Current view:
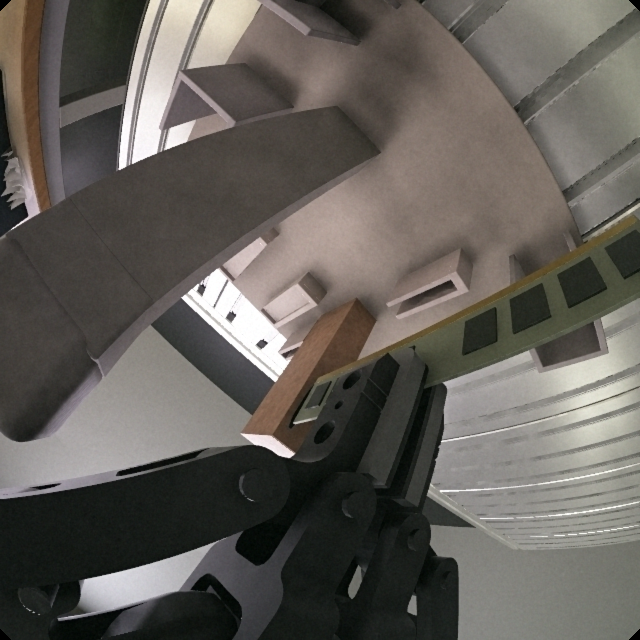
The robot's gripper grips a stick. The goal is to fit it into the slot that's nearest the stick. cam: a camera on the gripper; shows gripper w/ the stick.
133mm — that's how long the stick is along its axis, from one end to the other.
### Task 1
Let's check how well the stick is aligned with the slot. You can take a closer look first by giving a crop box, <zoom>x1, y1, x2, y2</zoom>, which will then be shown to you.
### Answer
<zoom>200, 270, 450, 520</zoom>
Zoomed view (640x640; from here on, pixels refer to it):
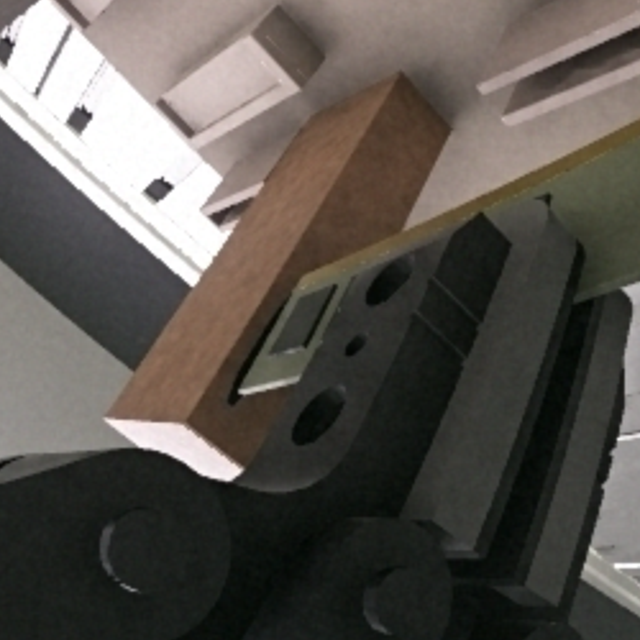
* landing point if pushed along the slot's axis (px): [247, 337]
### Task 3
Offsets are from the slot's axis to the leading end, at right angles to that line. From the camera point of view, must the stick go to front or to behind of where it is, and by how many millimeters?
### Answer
To behind, 3.4 mm
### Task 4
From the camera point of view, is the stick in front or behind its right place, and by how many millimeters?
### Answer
In front, 3.4 mm
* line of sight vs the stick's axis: 35°
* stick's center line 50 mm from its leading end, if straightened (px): [503, 294]
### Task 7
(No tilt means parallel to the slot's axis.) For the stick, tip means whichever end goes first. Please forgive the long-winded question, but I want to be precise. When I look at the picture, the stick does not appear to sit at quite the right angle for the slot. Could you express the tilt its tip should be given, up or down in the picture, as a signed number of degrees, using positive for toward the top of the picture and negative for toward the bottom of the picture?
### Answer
+6°
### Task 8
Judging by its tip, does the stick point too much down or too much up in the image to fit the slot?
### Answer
down
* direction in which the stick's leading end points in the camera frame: [-0.57, 0.39, 0.72]
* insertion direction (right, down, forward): [-0.60, 0.29, 0.75]
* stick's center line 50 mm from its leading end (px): [493, 252]
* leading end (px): [273, 333]
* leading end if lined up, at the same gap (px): [291, 343]
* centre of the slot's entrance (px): [264, 346]
